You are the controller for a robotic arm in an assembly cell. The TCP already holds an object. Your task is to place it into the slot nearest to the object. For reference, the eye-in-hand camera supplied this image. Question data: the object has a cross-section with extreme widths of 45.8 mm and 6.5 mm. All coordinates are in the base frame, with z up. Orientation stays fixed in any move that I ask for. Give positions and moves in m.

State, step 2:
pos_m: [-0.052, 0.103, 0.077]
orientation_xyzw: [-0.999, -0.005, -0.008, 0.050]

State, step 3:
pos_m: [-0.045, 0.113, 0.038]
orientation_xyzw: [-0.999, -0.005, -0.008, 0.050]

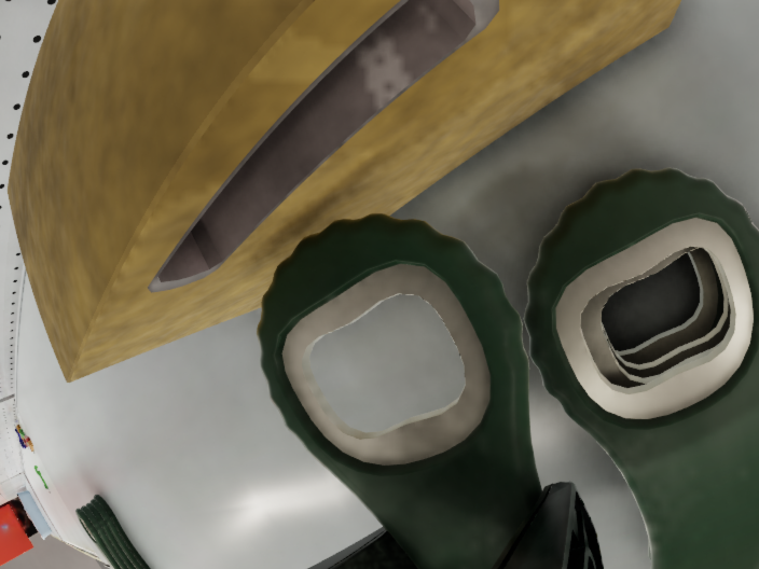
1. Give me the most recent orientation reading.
[-0.999, -0.005, -0.008, 0.050]
